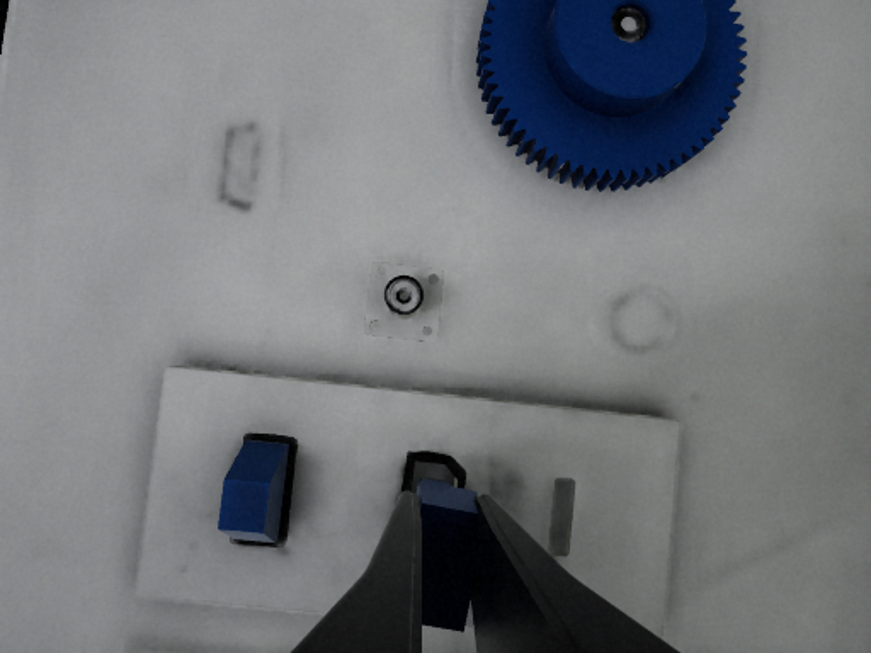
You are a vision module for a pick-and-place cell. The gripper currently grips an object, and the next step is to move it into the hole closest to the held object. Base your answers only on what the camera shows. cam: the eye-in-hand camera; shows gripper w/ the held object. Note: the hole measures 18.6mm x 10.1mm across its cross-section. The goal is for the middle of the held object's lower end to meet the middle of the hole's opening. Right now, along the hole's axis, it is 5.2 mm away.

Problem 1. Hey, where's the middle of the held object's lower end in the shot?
(433, 520)

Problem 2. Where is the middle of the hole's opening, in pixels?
(432, 505)

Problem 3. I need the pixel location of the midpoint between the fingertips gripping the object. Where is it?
(439, 507)

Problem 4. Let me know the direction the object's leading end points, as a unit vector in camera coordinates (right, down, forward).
[-0.07, -0.02, 1.00]

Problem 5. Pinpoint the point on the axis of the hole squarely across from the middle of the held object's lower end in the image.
(433, 511)

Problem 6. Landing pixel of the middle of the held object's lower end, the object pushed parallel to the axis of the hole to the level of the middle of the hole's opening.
(432, 514)

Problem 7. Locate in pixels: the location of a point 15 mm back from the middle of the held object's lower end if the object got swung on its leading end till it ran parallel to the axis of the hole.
(437, 540)

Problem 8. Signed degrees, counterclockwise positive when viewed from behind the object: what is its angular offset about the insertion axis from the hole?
-5

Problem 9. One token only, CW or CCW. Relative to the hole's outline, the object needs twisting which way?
CCW

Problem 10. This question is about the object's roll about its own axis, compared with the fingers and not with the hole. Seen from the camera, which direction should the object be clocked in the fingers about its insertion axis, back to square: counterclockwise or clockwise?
counterclockwise

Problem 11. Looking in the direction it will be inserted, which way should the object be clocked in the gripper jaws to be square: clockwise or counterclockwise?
Counterclockwise

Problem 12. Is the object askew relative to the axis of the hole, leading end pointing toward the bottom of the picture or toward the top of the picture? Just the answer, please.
up

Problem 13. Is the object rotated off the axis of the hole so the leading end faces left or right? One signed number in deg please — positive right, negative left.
-1

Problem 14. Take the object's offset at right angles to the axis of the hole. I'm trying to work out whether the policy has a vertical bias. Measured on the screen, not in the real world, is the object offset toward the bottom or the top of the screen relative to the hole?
Bottom

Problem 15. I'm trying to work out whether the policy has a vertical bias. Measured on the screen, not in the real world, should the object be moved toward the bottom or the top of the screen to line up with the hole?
Top
